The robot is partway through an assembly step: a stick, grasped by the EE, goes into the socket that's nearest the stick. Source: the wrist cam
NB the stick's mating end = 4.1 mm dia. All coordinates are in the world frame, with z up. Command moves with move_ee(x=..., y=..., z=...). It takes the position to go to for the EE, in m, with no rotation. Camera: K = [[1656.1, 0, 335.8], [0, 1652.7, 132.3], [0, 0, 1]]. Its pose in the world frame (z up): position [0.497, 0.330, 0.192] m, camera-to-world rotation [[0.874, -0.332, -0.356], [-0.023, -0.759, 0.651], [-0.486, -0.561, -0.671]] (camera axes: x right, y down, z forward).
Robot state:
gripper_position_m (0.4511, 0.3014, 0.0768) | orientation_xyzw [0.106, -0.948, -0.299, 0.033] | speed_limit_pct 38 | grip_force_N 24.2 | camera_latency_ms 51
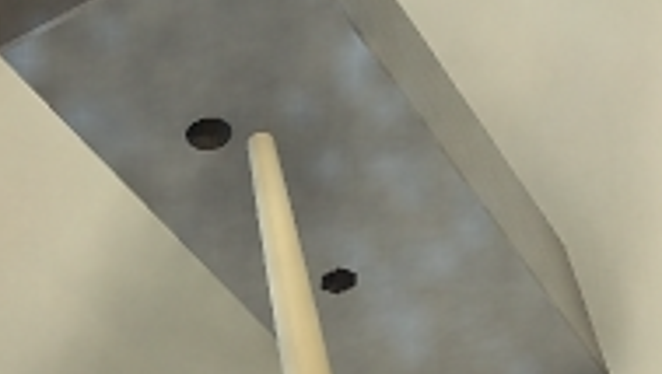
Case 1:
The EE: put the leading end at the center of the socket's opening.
move_ee(x=0.4460, y=0.3020, z=0.0806)

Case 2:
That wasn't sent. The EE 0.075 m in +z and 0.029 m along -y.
move_ee(x=0.4511, y=0.2724, z=0.1518)
